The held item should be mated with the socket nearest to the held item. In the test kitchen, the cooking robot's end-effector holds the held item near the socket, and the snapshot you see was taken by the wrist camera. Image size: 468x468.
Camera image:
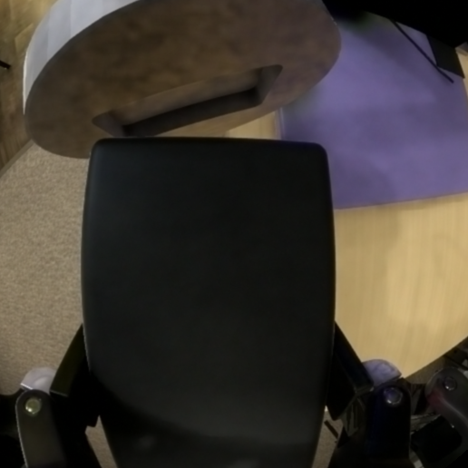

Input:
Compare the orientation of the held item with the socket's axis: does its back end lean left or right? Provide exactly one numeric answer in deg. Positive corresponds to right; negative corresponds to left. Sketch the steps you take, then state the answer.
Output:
Leading end at x=209, y=159
50 mm back along its center line: x=208, y=297
If it were straight, that would be at x=247, y=282
The difference has a component of 39.6 px left
At about 2.7 px/mm, that's 39.6 / 2.7 = 14.7 mm
Its back end leans asin(14.7 / 50) = 17° that way, so its leading end points right
=> -17
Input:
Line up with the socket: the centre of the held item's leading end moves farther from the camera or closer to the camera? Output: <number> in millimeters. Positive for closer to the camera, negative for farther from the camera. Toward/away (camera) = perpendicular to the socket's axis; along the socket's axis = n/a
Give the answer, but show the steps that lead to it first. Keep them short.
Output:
Leading end at x=209, y=159, socket at x=190, y=108
Gap along the axis ≈ 26.3 mm
Pushed straight in, it lands at x=190, y=96
Its miss has a component of 11.2 px closer to the camera
Scale that way ≈ 0.87 px/mm
Offset = 11.2 / 0.87 = 12.9 mm
=> -12.9
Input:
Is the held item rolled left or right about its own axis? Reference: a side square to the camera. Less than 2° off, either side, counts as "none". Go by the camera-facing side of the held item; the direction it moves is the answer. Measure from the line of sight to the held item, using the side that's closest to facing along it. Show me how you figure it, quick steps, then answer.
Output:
Across its leading end, its midline runs from x=116, y=158 to x=300, y=162
Square to the camera, that would run from x=116, y=158 to x=300, y=162
So it's rolled about 0°
=> none
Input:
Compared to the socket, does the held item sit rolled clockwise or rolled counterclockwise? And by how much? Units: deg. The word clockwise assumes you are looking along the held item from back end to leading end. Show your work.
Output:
Across its leading end, its midline runs from x=116, y=158 to x=300, y=162
Matched to the socket, that would run from x=118, y=160 to x=302, y=161
So it's rolled about 2° clockwise
=> clockwise, 2°
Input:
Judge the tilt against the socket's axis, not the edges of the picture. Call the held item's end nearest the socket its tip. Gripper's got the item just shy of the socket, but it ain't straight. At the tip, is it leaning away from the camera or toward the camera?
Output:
Away
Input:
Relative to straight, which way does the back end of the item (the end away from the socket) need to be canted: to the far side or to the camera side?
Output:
Far side
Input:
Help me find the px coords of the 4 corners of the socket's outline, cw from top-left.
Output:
x=86, y=119, x=286, y=62, x=260, y=105, x=127, y=145
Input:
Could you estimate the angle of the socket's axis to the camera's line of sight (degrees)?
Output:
70°
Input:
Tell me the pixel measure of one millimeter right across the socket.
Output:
2.3
